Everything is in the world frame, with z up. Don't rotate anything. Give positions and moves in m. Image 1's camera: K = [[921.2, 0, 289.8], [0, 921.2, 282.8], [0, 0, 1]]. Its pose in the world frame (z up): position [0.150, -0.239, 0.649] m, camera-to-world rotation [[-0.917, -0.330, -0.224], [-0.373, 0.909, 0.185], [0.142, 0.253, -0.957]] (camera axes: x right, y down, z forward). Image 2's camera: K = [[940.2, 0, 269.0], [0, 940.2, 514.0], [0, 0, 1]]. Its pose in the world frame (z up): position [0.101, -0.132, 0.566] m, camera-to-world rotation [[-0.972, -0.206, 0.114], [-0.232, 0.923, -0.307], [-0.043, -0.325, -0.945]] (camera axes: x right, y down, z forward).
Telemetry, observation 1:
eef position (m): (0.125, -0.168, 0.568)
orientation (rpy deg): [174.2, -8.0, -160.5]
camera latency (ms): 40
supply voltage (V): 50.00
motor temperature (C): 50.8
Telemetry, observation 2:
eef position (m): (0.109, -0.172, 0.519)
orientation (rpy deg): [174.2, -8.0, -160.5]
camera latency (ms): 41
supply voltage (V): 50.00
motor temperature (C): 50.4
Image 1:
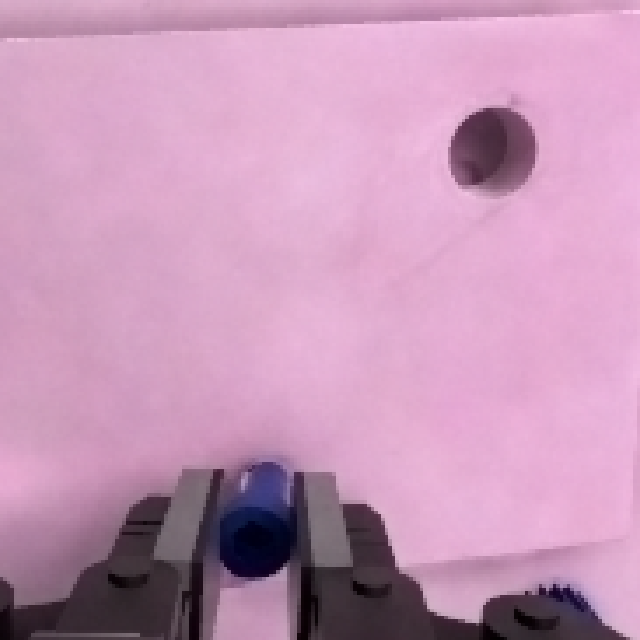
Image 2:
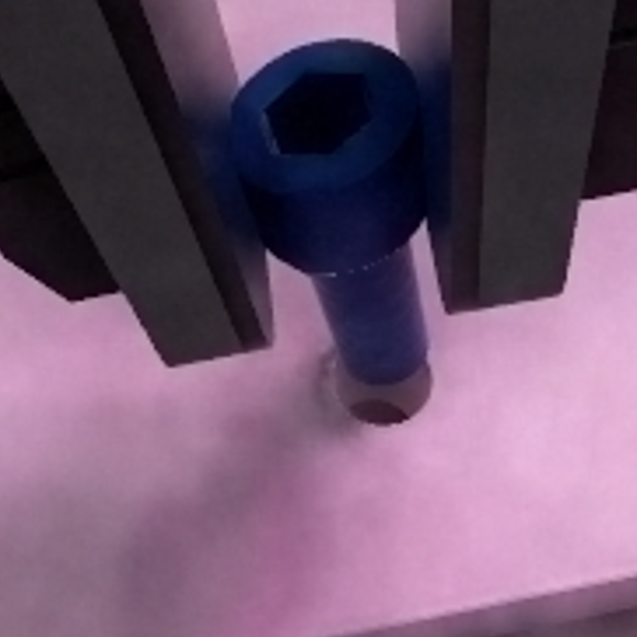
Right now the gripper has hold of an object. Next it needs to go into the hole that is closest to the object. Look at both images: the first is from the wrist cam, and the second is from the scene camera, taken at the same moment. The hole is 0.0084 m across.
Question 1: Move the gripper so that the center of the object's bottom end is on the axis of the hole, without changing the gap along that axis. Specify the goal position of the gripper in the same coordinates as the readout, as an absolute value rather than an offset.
(0.109, -0.170, 0.519)
